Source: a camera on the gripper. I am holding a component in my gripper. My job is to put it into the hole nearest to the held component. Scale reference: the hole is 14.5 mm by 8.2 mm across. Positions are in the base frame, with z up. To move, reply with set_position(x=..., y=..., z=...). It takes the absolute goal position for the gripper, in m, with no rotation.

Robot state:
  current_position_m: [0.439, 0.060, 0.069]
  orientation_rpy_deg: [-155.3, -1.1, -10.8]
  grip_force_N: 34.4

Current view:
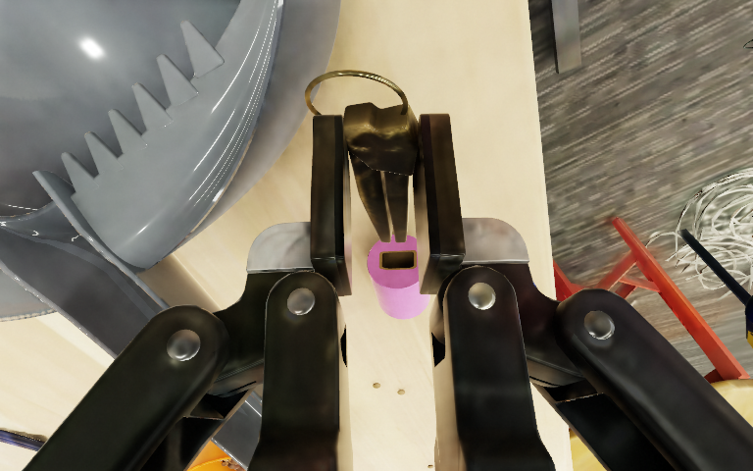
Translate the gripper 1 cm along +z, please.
set_position(x=0.439, y=0.060, z=0.079)
